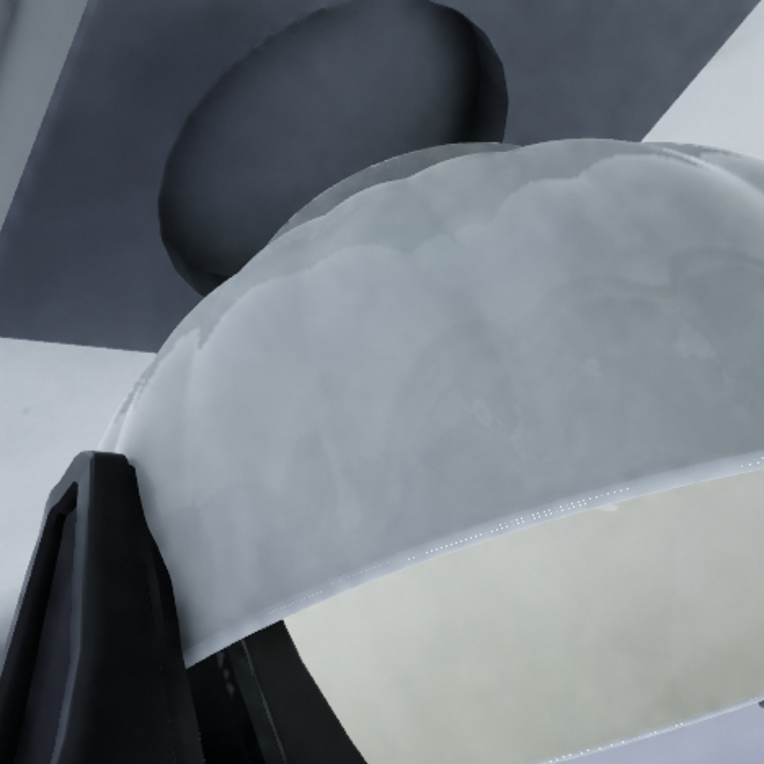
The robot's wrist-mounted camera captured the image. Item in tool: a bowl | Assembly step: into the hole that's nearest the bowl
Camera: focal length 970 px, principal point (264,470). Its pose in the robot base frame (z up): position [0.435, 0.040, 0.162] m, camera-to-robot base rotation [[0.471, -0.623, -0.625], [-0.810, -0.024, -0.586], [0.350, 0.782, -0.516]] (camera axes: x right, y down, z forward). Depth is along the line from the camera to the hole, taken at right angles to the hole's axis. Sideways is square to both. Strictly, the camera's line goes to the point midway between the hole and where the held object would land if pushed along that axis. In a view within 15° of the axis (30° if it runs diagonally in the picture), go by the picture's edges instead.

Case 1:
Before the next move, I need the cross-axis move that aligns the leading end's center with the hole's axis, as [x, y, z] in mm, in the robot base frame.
[-10.3, -12.5, 0.0]

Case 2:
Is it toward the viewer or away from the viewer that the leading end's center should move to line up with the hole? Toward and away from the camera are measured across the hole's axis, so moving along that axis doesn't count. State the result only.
away

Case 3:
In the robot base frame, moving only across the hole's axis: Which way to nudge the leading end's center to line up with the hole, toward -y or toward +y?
-y

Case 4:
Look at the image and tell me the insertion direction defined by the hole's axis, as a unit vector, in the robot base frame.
[0.00, 0.00, -1.00]

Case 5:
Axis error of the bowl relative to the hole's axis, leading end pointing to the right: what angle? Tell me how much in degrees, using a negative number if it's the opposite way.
10

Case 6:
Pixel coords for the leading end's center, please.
(416,278)

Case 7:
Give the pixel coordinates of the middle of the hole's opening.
(337,178)

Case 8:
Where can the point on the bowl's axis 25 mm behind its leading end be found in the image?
(463,414)

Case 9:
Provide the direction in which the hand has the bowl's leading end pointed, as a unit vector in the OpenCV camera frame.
[-0.20, -0.86, 0.47]

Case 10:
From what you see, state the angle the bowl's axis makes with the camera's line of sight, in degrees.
54

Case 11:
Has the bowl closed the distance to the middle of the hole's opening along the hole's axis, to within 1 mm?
no

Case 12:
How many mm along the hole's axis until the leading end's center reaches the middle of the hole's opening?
42.1 mm

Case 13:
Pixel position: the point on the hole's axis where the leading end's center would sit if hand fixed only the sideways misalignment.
(434,334)

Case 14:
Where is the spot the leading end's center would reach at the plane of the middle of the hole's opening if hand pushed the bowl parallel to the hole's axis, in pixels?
(314,117)

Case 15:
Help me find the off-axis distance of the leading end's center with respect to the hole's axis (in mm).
16.2
